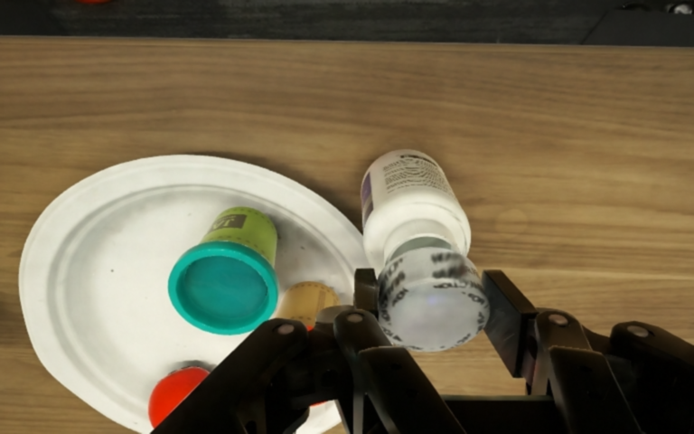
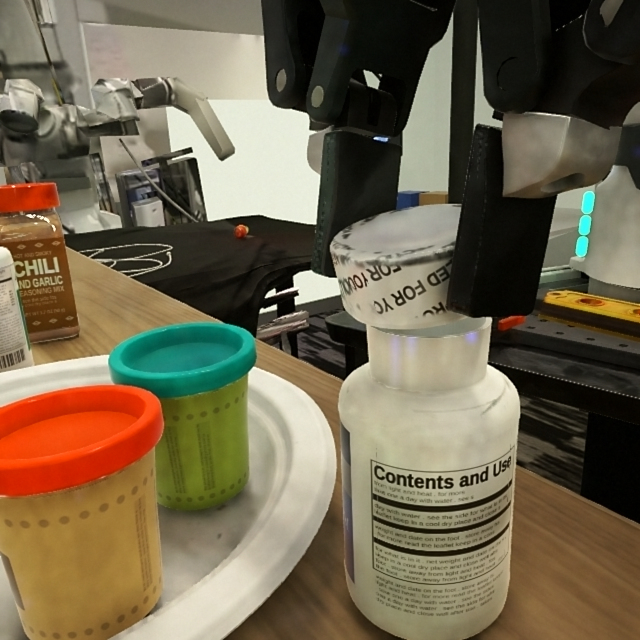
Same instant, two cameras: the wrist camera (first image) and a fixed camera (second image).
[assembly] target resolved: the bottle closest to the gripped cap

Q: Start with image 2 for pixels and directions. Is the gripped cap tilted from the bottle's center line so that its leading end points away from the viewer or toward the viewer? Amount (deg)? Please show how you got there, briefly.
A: If it were straight, the gripped cap would be seen about 75° from end-on
It's seen about 66° from end-on
Its back end leans 75 - 66 = 9° toward the viewer, so its leading end points away from the viewer
Final answer: Away, 9°

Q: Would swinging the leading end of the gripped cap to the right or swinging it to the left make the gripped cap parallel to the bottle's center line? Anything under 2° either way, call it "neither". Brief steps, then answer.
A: Leading end at [421, 295]
10 mm back along its center line: [416, 257]
If it were straight, that would be at [421, 255]
The difference has a component of 5.5 px to the left
At about 4.25 px/mm, that's 5.5 / 4.25 = 1.3 mm
Its back end leans asin(1.3 / 10) = 7° that way, so its leading end points to the right
Final answer: Left

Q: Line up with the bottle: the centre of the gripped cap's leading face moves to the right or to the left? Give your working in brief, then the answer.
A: Leading end at [421, 295], bottle at [427, 317]
Gap along the axis ≈ 6.1 mm
Pushed straight on, it lands at [421, 319]
Its miss has a component of 6.2 px to the left
Scale that way ≈ 4.08 px/mm
Offset = 6.2 / 4.08 = 1.5 mm
Final answer: Right

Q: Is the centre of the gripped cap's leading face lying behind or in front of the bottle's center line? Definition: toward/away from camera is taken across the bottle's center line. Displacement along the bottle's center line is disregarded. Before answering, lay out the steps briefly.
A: Image 2: leading end at [421, 295], bottle at [427, 317]
Image 1: leading end at [426, 282], bottle at [424, 268]
Let g be the gap along the axis, d the offset away from image 2's camera, and s the offset to the right in image 2
s ≈ -1.5 mm
In image 2 it looks 5.3 mm out along the axis: 0.96 g + 0.3 d = 5.3
In image 1 it looks 5.2 mm out along the axis: 0.56 g - 0.74 d - 0.37 s = 5.2
Solving: g = 6.1 mm, d = -1.7 mm
Final answer: In front
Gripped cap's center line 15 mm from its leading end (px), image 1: [432, 313]
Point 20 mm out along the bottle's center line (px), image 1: [432, 300]
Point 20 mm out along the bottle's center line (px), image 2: [428, 238]
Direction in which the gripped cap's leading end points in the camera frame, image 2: [0.20, 0.89, 0.42]
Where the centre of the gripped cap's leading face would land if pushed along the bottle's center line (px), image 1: [423, 273]

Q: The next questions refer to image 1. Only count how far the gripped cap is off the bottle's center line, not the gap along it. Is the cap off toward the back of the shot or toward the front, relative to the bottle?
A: Toward the back

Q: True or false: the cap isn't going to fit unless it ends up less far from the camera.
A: True
